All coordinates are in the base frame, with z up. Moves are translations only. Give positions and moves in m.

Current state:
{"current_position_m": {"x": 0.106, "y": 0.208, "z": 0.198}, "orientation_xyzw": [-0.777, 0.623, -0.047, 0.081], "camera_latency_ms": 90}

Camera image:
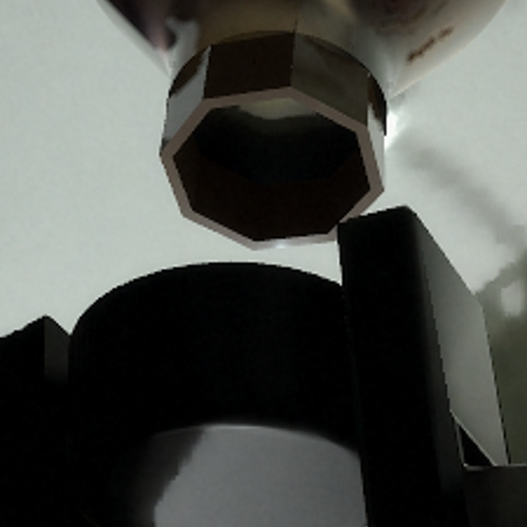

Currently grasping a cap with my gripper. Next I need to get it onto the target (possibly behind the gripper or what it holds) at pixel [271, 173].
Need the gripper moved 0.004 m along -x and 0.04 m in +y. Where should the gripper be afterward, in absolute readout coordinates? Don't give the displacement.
{"x": 0.102, "y": 0.248, "z": 0.198}

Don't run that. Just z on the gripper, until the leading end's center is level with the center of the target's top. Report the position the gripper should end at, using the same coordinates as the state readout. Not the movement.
{"x": 0.106, "y": 0.208, "z": 0.170}

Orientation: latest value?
[-0.777, 0.623, -0.047, 0.081]
